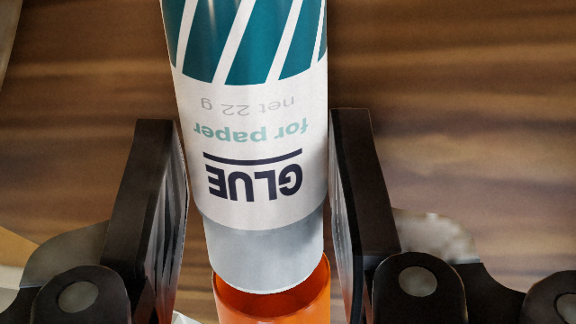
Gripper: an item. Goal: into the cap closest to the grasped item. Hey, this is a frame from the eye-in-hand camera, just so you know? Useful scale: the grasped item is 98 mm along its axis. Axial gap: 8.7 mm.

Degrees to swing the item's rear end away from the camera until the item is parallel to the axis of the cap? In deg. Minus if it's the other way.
-3.2
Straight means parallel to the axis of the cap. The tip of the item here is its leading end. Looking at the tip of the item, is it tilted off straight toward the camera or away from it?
Toward
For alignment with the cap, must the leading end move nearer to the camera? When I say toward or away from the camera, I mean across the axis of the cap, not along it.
No
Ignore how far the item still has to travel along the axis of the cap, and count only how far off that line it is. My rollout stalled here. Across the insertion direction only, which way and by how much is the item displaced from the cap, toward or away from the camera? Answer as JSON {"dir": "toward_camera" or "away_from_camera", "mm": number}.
{"dir": "toward_camera", "mm": 4}
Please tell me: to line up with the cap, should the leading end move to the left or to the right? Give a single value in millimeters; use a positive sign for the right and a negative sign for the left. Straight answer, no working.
1
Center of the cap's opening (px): [270, 271]
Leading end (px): [266, 258]
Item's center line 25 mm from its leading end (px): [258, 163]
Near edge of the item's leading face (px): [270, 297]
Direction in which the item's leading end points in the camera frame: [0.05, 0.82, 0.58]
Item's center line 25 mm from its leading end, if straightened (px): [257, 167]
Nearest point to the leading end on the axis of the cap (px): [268, 245]
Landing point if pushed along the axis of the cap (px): [269, 284]
